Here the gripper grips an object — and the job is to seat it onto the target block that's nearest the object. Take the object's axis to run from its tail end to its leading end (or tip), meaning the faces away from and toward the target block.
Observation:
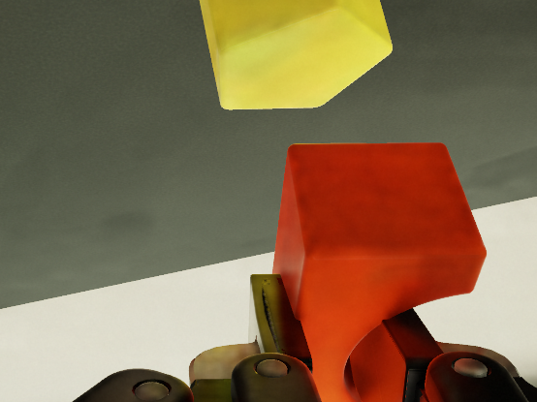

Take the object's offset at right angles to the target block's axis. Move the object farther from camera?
No
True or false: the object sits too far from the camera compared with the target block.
True
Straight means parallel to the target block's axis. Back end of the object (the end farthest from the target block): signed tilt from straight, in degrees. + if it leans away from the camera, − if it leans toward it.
-27.2°
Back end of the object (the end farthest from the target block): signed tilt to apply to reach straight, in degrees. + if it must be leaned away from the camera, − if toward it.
27.2°
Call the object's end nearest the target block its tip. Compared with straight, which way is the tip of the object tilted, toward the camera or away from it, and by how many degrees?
Away from the camera, 27.2°
